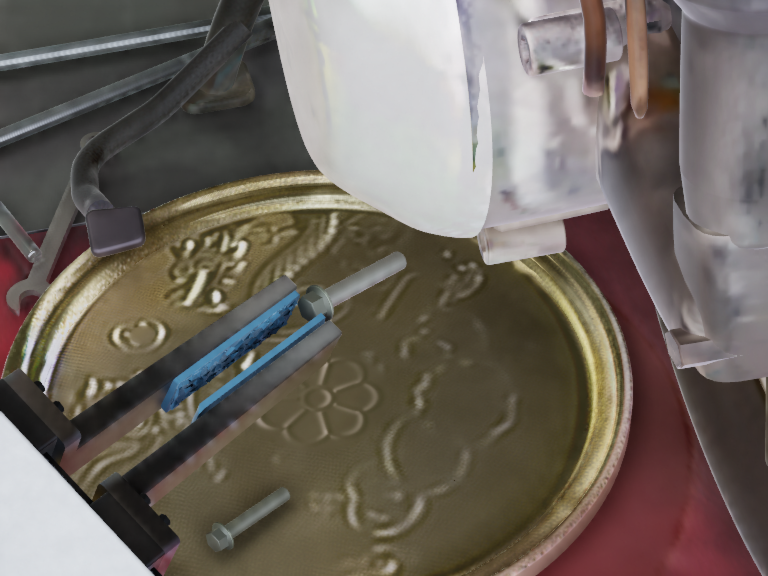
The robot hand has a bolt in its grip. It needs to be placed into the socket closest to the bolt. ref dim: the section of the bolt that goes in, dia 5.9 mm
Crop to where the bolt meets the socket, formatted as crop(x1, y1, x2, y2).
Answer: crop(290, 130, 560, 400)
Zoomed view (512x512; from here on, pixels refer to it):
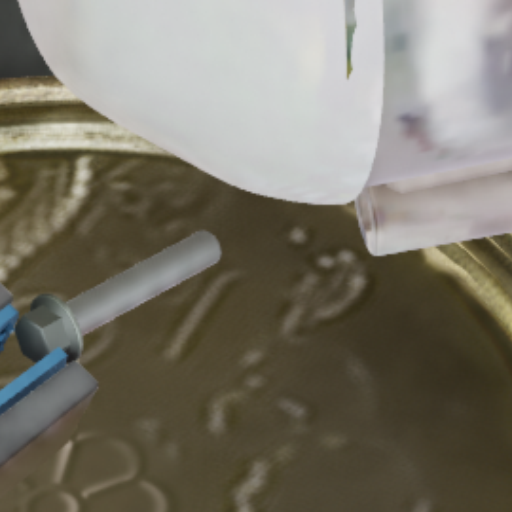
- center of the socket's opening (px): (364, 212)
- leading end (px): (210, 245)
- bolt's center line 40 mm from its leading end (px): (30, 342)
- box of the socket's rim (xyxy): [359, 194, 370, 231]
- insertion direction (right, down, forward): [0.97, -0.19, 0.15]
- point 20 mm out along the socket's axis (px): (251, 234)
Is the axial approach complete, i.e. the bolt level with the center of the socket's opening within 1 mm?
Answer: no
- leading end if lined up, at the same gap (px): (201, 244)
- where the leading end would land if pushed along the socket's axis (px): (376, 213)
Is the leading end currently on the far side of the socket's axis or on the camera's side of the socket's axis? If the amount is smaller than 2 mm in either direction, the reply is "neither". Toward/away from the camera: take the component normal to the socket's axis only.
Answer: camera's side
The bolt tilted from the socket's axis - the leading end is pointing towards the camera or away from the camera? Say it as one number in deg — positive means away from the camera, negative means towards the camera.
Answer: 27
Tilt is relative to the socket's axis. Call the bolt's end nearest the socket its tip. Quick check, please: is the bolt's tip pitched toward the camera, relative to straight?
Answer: No
